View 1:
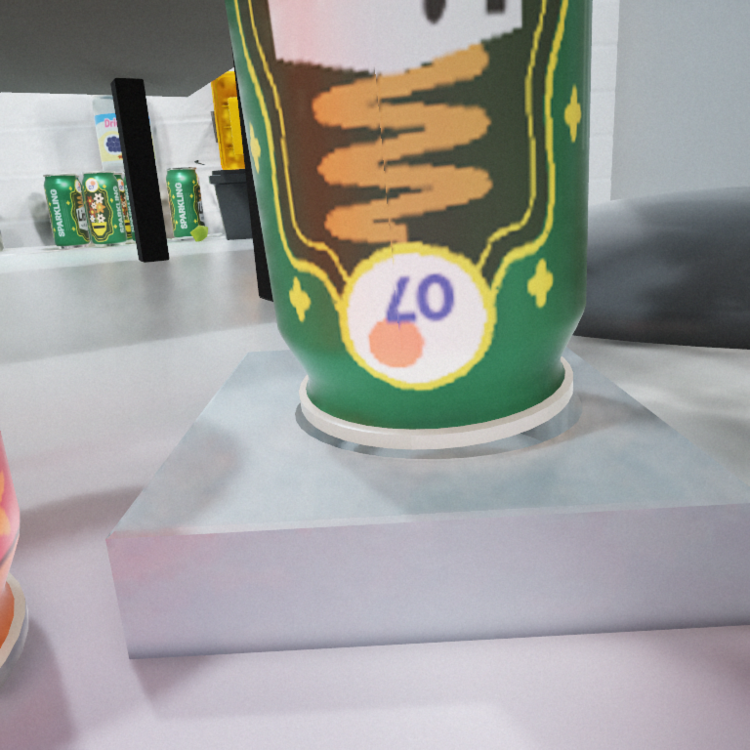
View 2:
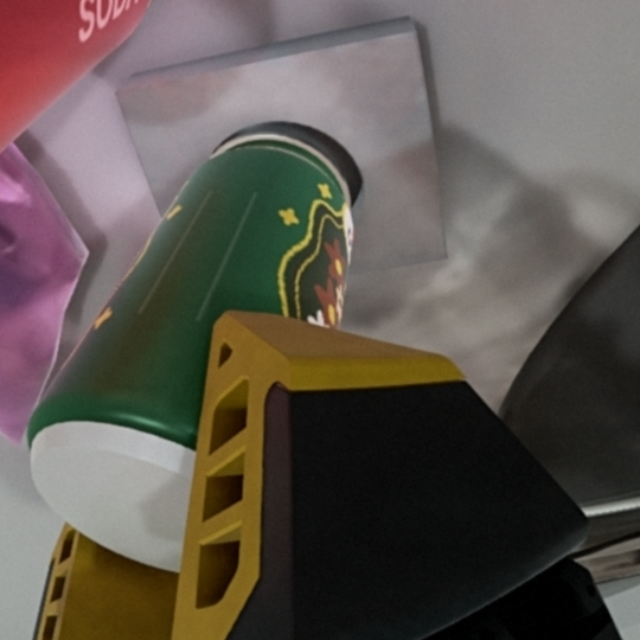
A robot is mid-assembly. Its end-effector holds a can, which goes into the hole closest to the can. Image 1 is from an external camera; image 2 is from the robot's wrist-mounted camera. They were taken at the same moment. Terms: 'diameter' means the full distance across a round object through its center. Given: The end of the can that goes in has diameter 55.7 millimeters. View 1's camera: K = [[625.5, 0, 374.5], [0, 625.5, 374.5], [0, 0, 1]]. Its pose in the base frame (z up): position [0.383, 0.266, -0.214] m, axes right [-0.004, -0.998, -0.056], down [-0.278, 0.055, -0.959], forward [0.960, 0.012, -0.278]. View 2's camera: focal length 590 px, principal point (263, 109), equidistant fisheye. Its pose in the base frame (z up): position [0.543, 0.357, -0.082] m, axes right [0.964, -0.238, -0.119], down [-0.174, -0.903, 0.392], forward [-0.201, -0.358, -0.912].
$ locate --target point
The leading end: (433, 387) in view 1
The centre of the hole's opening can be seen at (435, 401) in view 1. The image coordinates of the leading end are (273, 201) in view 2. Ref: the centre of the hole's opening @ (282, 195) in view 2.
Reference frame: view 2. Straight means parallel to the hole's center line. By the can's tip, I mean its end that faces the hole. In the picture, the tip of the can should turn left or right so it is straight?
left
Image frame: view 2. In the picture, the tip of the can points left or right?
right
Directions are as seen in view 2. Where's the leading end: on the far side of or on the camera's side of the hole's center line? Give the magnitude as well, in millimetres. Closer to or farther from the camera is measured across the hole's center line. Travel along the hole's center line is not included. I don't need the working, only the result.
0 mm
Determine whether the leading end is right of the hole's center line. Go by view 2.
no
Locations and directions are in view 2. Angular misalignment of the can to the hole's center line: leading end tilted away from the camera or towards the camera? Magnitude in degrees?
away, 1 deg
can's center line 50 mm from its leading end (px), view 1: (414, 115)
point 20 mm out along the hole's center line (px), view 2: (276, 228)
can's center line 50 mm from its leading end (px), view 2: (237, 293)
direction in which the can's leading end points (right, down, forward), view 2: [0.21, -0.37, 0.91]
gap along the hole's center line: 4 mm
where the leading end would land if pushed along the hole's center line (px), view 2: (274, 195)
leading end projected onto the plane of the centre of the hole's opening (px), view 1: (434, 405)
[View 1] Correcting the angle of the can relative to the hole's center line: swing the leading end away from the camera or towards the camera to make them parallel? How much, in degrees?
towards, 5 deg
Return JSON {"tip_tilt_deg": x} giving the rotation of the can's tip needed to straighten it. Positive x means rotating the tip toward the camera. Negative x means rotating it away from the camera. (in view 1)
{"tip_tilt_deg": 5}
